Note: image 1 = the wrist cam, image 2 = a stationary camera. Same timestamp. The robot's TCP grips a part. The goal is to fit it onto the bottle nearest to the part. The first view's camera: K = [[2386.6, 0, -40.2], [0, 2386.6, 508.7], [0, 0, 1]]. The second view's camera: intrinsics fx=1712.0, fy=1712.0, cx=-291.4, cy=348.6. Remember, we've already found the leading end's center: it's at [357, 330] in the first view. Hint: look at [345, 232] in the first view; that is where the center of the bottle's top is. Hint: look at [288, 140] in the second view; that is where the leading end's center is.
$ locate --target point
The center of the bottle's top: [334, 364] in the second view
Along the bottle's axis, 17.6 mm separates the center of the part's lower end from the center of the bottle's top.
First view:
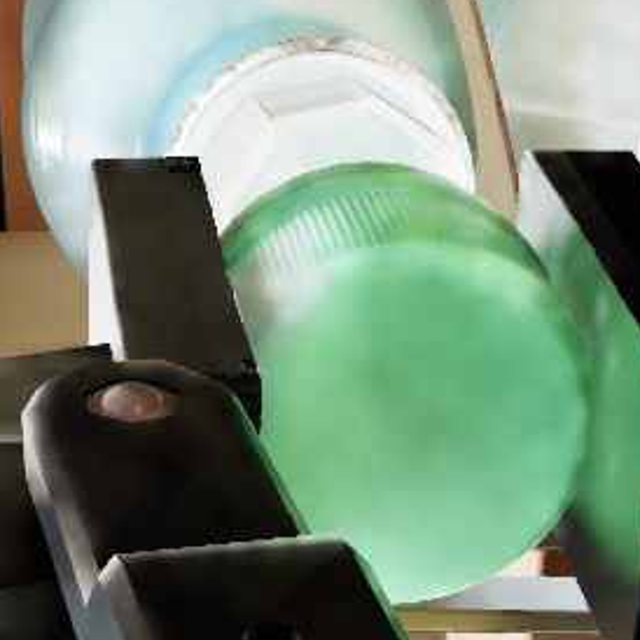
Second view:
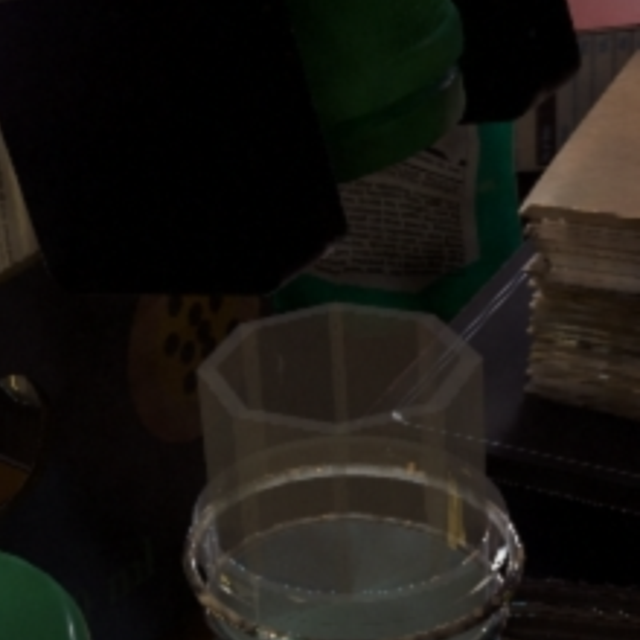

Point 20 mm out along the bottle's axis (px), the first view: [385, 283]
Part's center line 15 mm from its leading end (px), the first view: [394, 411]
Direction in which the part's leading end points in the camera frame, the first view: [-0.01, -0.42, 0.91]
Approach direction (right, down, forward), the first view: [0.02, -0.29, 0.96]
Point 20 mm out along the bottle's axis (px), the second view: [319, 125]
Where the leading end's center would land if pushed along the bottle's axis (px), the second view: [303, 344]
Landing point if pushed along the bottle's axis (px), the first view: [325, 281]
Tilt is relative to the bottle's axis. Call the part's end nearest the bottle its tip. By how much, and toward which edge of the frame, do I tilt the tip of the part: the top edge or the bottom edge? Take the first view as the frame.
8° toward the bottom edge
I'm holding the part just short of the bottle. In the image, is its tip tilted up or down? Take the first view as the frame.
Up
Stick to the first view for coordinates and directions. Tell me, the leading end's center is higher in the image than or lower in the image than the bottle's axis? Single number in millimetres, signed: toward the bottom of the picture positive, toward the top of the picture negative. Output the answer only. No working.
3.9
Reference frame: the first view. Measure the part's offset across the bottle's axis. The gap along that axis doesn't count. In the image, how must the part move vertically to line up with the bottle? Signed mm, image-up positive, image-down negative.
+3.9 mm
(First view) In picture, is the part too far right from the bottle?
No
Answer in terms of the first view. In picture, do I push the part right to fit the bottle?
Yes
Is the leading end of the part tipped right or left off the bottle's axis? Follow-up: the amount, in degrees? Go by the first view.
Left, 2°
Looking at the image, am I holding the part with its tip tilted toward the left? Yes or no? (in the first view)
Yes
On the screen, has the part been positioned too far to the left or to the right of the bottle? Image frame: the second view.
It has been positioned too far to the left.
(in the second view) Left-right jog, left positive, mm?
-2.2 mm
